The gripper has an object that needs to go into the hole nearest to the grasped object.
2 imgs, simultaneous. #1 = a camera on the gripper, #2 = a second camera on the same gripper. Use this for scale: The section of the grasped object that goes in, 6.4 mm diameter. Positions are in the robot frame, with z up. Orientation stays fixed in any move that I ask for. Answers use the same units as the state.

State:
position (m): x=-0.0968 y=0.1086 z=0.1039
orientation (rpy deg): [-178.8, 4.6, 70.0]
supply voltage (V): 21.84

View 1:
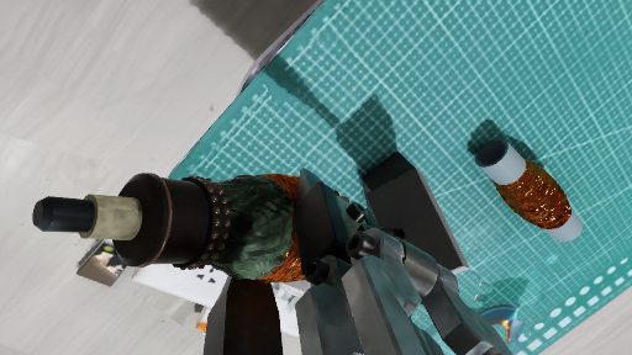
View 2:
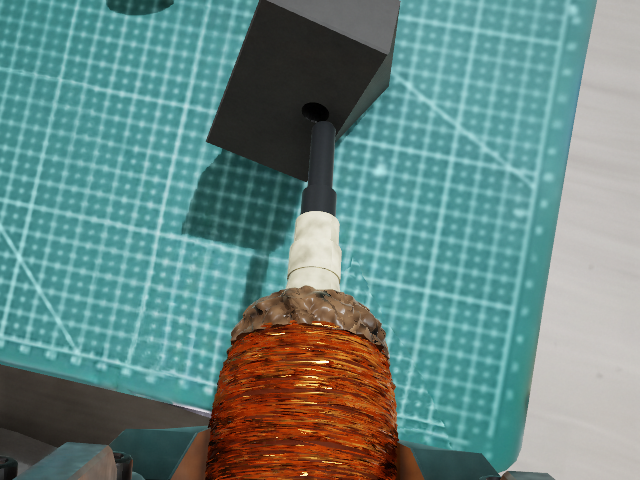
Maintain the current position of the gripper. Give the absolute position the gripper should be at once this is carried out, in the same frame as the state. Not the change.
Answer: x=-0.0968 y=0.1086 z=0.1039
